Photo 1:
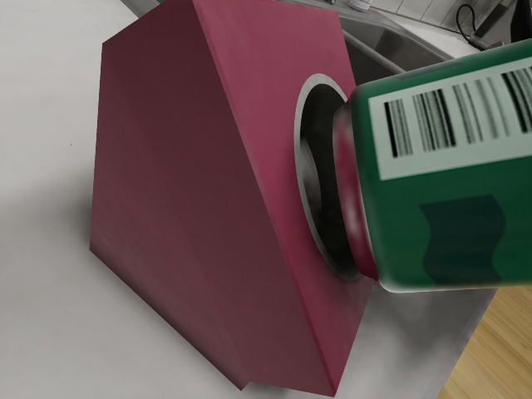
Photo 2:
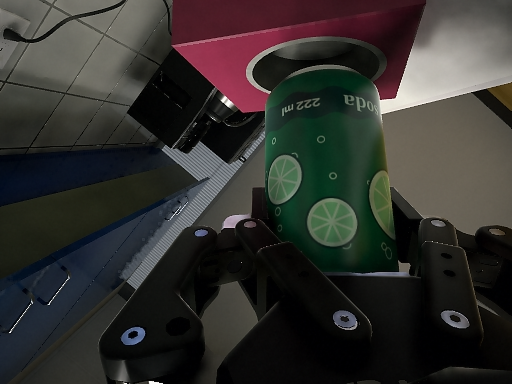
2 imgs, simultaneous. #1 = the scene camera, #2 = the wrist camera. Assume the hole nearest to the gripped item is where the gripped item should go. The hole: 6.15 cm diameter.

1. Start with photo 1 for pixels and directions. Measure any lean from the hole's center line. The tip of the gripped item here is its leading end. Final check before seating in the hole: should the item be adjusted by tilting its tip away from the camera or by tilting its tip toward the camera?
It should be adjusted by tilting its tip 12° away from the camera.
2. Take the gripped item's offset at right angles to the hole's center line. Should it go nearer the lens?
No
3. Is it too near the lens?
Yes
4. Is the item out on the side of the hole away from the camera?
No
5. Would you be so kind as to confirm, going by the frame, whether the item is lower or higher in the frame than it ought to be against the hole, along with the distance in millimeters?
Lower, 5.3 mm
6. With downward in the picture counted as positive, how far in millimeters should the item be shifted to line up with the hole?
-5.3 mm
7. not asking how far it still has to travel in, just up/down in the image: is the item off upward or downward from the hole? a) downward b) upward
a
